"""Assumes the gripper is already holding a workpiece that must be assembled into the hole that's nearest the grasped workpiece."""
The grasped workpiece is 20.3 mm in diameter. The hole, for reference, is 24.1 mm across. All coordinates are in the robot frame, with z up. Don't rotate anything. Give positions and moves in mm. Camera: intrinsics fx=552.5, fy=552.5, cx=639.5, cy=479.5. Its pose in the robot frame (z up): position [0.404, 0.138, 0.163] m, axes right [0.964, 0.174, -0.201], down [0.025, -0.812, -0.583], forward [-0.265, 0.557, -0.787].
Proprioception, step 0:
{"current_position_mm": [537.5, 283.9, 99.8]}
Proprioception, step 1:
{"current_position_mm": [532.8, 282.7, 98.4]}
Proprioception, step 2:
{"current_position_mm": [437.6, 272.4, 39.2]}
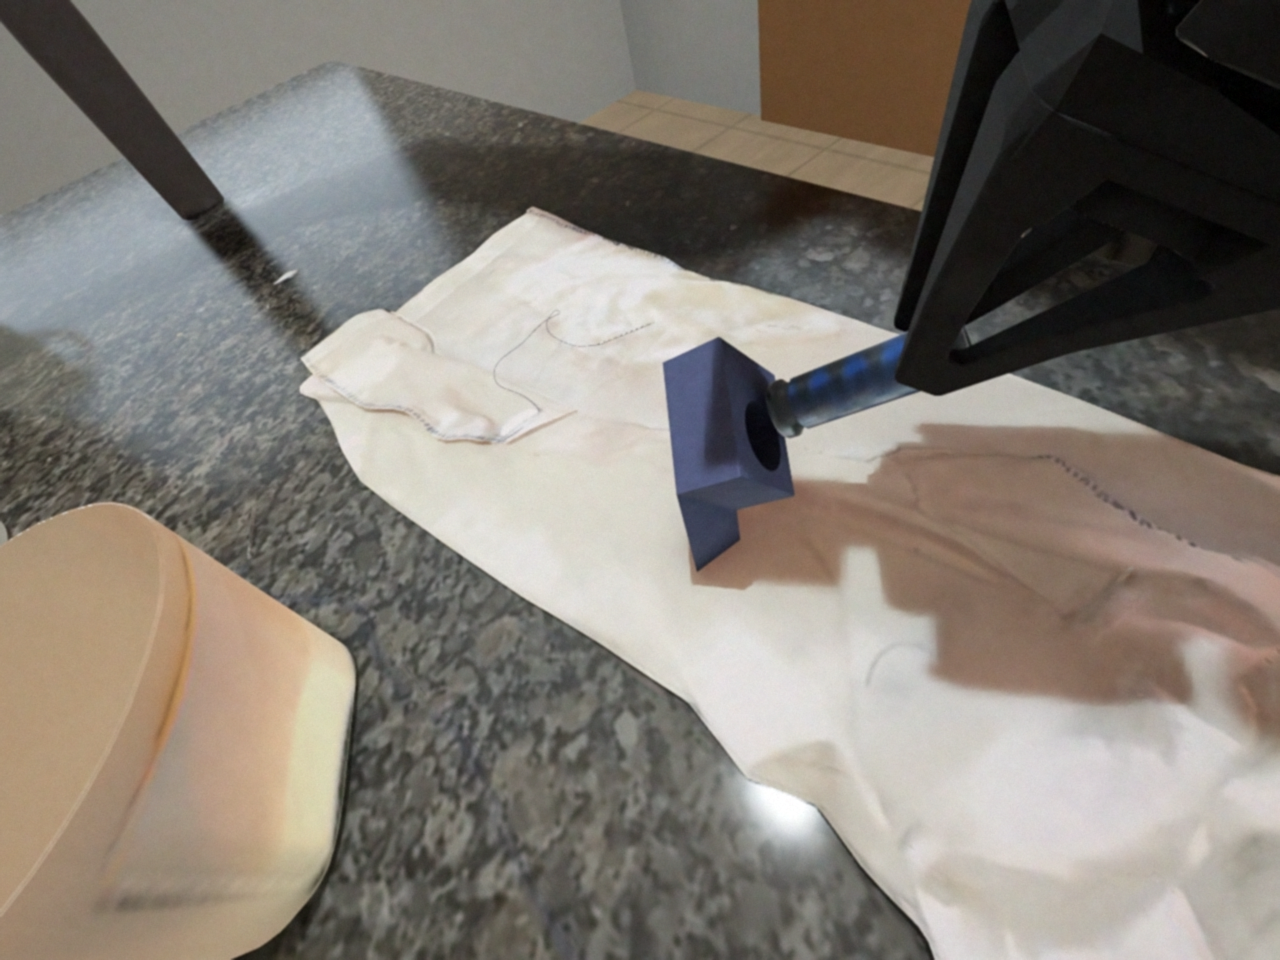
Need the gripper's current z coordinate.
39.2 mm

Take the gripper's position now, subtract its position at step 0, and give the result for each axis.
[-99.9, -11.5, -60.6]

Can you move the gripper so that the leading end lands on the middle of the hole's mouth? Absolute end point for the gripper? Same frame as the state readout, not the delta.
[433.0, 259.0, 42.1]
